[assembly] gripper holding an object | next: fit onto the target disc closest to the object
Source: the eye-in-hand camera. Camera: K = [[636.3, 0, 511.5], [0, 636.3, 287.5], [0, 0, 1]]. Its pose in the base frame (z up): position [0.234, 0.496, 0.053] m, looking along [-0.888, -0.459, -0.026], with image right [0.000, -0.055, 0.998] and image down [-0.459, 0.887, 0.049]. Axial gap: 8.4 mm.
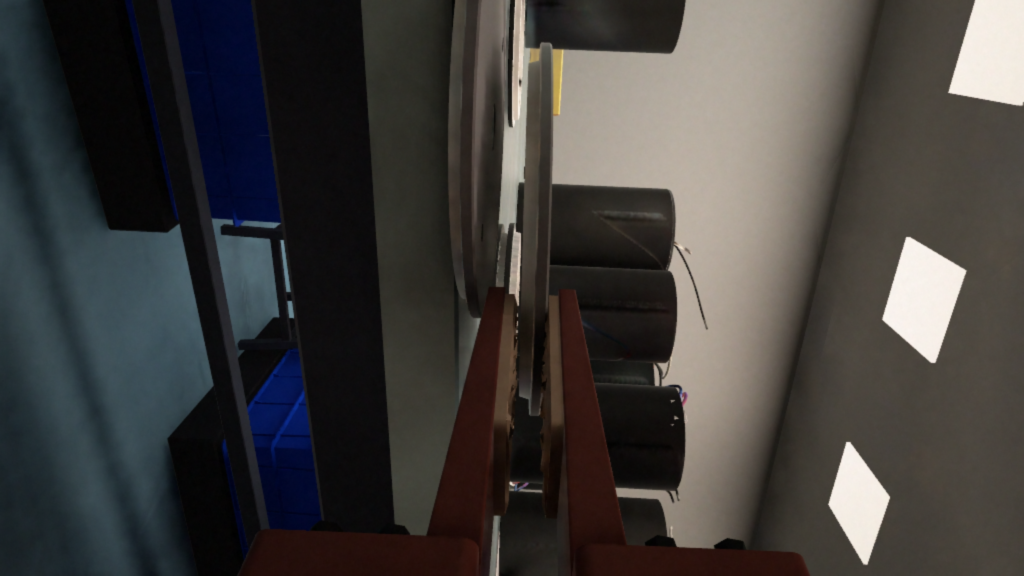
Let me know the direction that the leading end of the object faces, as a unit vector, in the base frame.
[-0.01, 0.02, -1.00]
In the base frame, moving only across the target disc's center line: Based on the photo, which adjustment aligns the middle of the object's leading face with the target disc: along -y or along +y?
-y
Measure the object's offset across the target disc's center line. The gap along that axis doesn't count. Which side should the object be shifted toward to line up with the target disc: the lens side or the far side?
the lens side
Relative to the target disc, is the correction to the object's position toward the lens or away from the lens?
Toward the lens
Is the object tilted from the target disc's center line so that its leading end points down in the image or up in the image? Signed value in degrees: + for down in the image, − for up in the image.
1
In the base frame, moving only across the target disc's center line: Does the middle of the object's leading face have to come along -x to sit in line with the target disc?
no
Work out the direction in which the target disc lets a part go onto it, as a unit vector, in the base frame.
[0.00, 0.00, -1.00]
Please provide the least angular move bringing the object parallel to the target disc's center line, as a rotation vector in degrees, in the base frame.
[-1, 0, 0]
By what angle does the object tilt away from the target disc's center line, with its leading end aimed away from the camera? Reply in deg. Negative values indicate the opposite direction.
0
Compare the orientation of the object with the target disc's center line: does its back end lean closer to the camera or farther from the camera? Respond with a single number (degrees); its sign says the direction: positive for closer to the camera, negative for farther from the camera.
0
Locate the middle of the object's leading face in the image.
(523, 233)
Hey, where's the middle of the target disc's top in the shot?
(494, 127)
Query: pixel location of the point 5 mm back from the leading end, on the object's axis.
(542, 233)
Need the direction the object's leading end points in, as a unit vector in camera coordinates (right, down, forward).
[-1.00, -0.03, 0.02]
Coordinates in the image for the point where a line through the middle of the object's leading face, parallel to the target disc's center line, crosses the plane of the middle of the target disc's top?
(492, 231)
